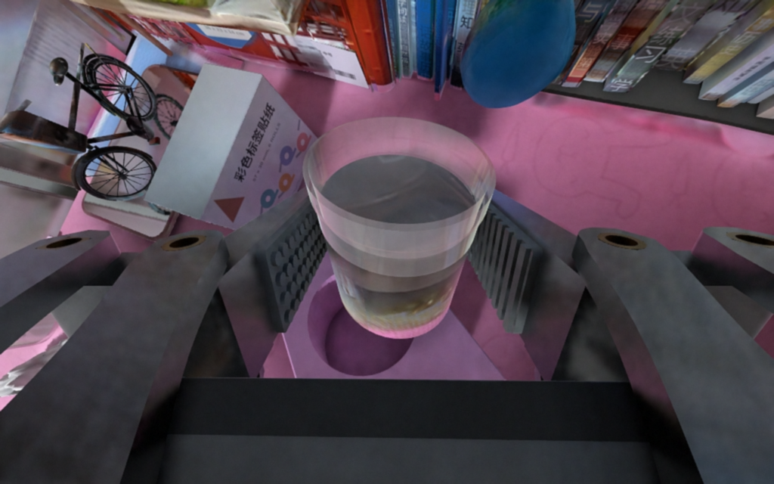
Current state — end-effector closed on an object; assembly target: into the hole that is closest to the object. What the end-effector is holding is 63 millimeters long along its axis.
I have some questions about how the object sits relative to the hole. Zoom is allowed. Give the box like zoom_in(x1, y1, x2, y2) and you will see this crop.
zoom_in(200, 84, 600, 484)
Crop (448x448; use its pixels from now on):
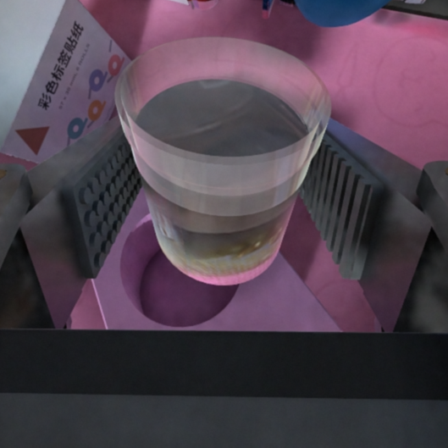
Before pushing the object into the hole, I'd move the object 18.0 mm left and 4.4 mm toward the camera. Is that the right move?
No. Swing the object's rear end 3° left, pivoting on its leading end. Then make that move, and guide it straight in.
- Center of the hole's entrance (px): (180, 256)
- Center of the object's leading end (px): (217, 220)
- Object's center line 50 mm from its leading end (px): (219, 123)
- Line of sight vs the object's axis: 33°
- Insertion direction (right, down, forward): [0.06, 0.65, 0.76]
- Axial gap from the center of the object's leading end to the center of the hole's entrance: 15.9 mm
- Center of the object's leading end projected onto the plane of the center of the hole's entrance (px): (218, 239)
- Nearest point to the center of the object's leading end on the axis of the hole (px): (175, 238)
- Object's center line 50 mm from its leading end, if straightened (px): (209, 126)
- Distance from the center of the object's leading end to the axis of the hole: 18.6 mm
